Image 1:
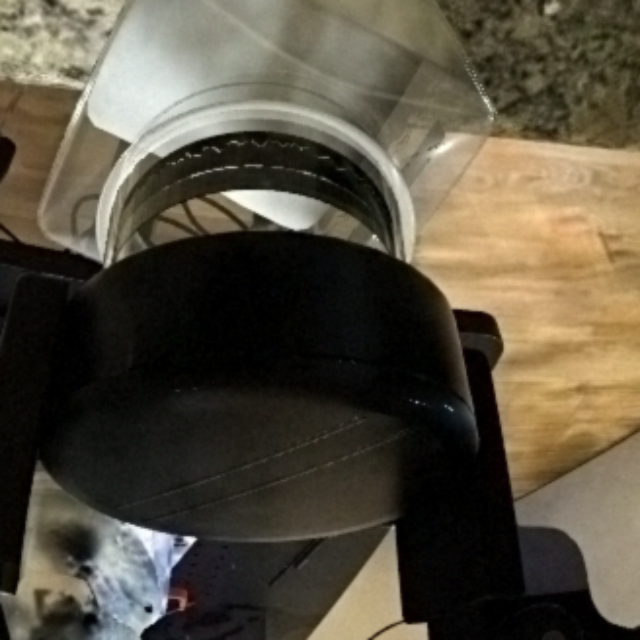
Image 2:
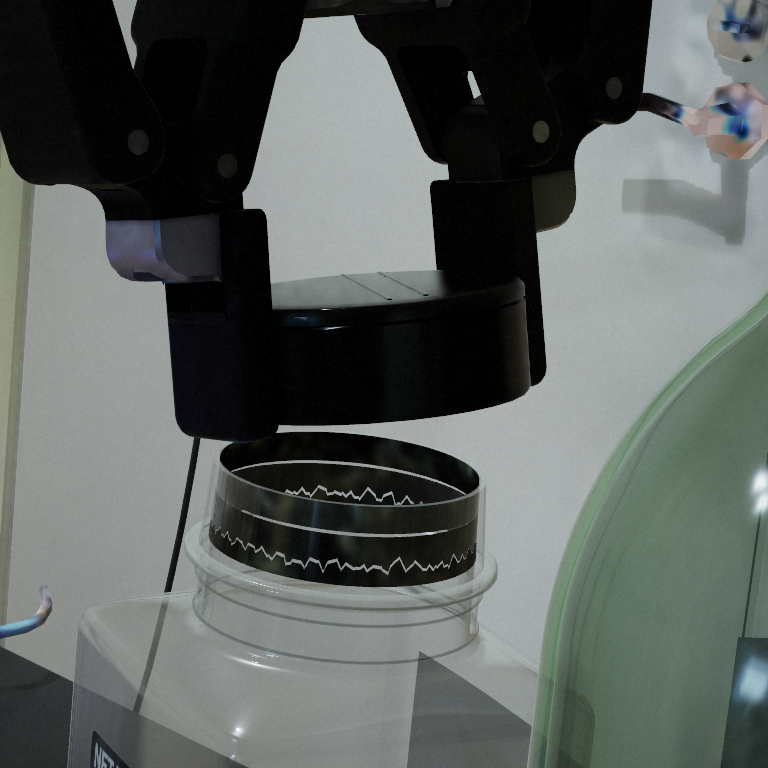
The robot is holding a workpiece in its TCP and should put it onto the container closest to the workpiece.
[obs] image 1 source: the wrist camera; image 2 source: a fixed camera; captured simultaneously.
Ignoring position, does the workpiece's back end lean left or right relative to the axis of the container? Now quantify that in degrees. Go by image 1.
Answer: right, 1.1 deg

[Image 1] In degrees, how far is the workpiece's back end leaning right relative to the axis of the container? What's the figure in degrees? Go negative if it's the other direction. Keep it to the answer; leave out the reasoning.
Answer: 1.1

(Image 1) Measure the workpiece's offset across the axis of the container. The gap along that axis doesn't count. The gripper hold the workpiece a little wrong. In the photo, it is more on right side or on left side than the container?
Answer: Right side

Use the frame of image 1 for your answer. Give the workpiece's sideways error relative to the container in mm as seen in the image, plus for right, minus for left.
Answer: +1 mm

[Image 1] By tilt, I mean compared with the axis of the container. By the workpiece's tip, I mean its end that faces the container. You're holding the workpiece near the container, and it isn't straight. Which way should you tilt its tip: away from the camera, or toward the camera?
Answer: away

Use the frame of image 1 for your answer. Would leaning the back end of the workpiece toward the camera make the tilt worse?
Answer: No

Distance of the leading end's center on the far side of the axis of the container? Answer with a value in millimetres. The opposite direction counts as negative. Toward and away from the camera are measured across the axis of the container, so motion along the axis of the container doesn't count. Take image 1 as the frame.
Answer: -4
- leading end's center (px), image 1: [257, 355]
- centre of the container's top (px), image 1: [254, 309]
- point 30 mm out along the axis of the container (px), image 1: [250, 470]
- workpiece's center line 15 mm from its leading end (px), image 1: [258, 453]
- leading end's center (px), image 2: [373, 398]
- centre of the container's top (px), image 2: [350, 466]
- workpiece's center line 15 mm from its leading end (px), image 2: [367, 313]
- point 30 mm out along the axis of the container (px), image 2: [366, 300]
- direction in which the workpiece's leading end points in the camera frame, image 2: [0.07, 0.99, 0.15]
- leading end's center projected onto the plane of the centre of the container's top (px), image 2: [366, 472]
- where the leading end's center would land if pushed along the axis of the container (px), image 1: [258, 290]
